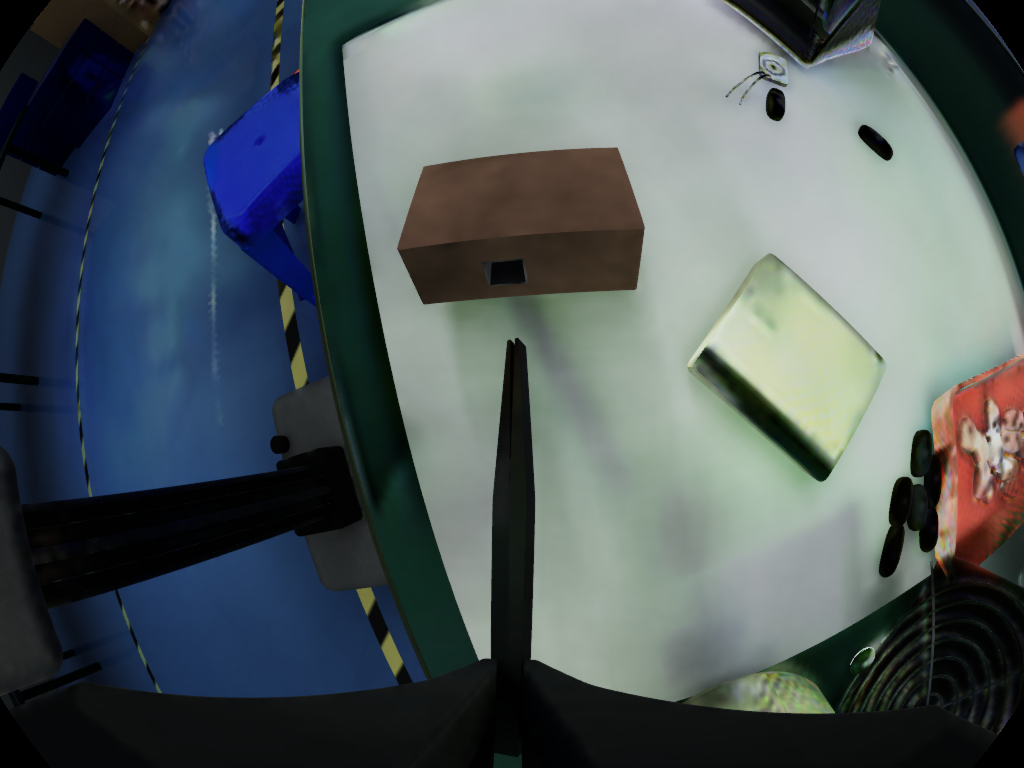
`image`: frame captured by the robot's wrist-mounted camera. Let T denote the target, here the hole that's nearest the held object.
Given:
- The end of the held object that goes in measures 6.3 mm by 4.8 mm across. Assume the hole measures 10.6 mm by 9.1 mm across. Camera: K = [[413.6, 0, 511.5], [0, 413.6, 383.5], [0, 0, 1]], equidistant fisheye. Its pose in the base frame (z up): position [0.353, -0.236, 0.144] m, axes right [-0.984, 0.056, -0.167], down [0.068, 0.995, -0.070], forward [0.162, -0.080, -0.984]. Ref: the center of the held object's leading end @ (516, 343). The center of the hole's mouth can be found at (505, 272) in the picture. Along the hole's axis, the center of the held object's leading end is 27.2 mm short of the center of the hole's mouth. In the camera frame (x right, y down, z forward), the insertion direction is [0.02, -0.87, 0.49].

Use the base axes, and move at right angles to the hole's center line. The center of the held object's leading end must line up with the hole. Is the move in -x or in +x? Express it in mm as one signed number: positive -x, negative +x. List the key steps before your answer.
Move right ≈ -3.5 mm, along [-0.98, 0.08, -0.18]
Move away from the camera ≈ 3.8 mm, along [0.20, 0.41, -0.89]
x: -3.5 × -0.98 + 3.8 × 0.2 = 4.2 mm
Final answer: -4.2
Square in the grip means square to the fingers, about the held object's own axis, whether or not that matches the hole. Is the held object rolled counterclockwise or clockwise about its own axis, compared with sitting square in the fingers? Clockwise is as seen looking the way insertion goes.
counterclockwise
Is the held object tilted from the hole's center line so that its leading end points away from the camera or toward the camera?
toward
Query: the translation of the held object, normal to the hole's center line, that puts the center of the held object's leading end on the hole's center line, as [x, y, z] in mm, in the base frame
[4.2, 1.3, -2.8]
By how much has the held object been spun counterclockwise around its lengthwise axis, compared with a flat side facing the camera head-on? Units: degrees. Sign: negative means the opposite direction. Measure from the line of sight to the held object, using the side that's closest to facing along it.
25
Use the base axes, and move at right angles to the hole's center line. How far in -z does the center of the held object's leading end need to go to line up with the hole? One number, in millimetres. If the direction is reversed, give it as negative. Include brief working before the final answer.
Move right ≈ -3.5 mm, along [-0.98, 0.08, -0.18]
Move away from the camera ≈ 3.8 mm, along [0.20, 0.41, -0.89]
z: -3.5 × -0.18 + 3.8 × -0.89 = -2.8 mm
Final answer: 2.8
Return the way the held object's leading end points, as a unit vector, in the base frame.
[-0.02, -0.94, -0.34]
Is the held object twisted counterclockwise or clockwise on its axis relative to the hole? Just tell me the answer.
counterclockwise
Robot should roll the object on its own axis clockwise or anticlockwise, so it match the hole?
clockwise
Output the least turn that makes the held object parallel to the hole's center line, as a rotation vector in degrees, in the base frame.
[5, 0, 1]
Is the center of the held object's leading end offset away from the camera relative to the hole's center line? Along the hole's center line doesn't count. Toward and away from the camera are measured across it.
no
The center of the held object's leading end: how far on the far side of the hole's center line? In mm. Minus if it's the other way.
-3.8
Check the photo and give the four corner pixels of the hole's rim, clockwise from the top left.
(484, 263), (522, 259), (525, 282), (490, 285)
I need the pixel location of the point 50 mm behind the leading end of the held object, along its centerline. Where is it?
(512, 562)
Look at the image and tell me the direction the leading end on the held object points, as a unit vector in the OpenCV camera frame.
[0.02, -0.91, 0.41]
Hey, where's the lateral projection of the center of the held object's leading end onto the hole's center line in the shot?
(502, 351)
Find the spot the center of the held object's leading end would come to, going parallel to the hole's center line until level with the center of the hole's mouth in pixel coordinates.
(518, 263)
